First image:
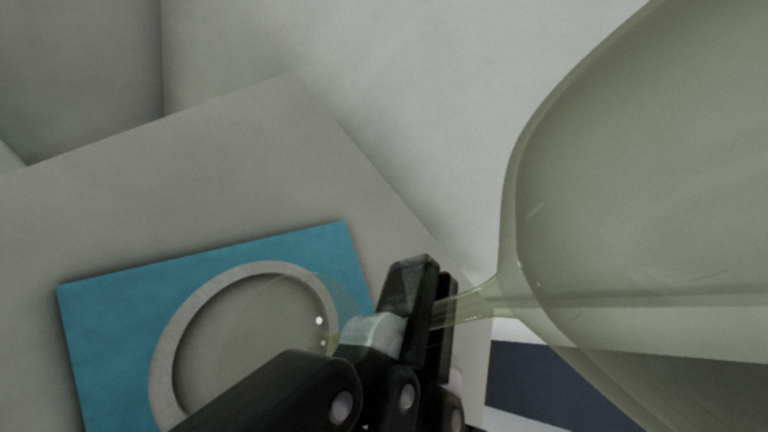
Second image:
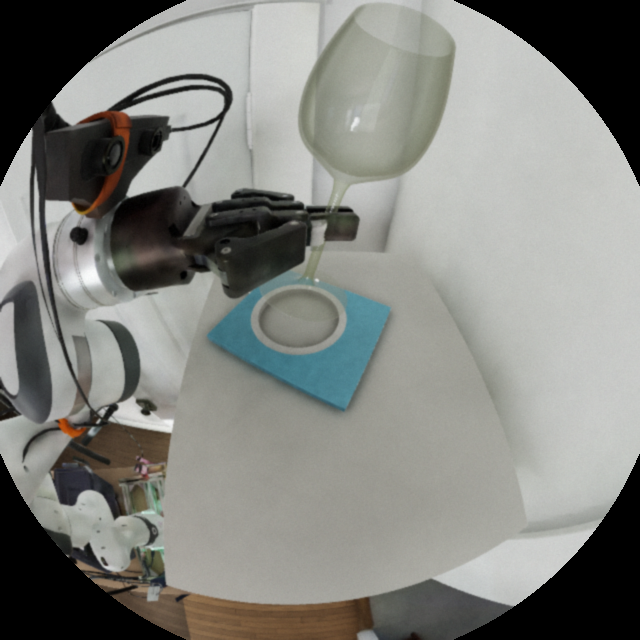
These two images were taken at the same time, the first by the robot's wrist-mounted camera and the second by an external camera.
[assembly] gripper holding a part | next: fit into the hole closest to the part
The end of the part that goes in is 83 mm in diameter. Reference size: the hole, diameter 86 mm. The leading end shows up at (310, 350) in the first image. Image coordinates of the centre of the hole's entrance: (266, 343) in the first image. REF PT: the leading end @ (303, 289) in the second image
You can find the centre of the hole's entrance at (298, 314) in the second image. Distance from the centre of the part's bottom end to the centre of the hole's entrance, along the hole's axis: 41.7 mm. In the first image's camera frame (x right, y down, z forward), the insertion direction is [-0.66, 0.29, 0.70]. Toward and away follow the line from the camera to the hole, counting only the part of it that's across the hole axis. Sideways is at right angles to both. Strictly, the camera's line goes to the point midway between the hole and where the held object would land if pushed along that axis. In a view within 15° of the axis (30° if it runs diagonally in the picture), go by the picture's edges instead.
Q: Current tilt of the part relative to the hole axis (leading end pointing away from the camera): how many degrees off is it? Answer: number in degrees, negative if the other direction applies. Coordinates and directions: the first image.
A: -2
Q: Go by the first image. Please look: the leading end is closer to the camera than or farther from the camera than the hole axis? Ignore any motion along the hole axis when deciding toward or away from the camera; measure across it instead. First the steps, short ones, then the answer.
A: The first image: leading end at (310, 350), hole at (266, 343)
The second image: leading end at (303, 289), hole at (298, 314)
Let g be the gap along the axis, d the offset away from the first image's camera, and s the offset downward in the first image
s ≈ -2.9 mm
In the first image it looks 21.8 mm out along the axis: 0.31 g + 0.95 d + 0.03 s = 21.8
In the second image it looks 22.8 mm out along the axis: 0.69 g - 0.7 d - 0.18 s = 22.8
Solving: g = 41.8 mm, d = 9.4 mm
Final answer: farther
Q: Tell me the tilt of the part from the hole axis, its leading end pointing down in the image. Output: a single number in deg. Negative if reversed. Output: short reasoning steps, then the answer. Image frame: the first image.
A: Leading end at (310, 350)
50 mm back along its center line: (379, 330)
If it were straight, that would be at (370, 367)
The difference has a component of 37.9 px up in the image
At about 2.97 px/mm, that's 37.9 / 2.97 = 12.8 mm
Its rear end leans asin(12.8 / 50) = 15° that way, so its leading end points down in the image
Final answer: +15
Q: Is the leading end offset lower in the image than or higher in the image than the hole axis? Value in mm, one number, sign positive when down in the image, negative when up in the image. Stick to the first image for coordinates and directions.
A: -2.9
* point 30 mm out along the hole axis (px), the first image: (283, 349)
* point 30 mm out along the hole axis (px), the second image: (298, 293)
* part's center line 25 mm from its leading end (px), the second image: (311, 267)
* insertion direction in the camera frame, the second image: [-0.05, 0.68, 0.73]
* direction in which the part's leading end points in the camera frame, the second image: [-0.30, 0.68, 0.67]
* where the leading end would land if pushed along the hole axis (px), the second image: (303, 320)
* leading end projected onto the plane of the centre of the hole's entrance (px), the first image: (282, 342)
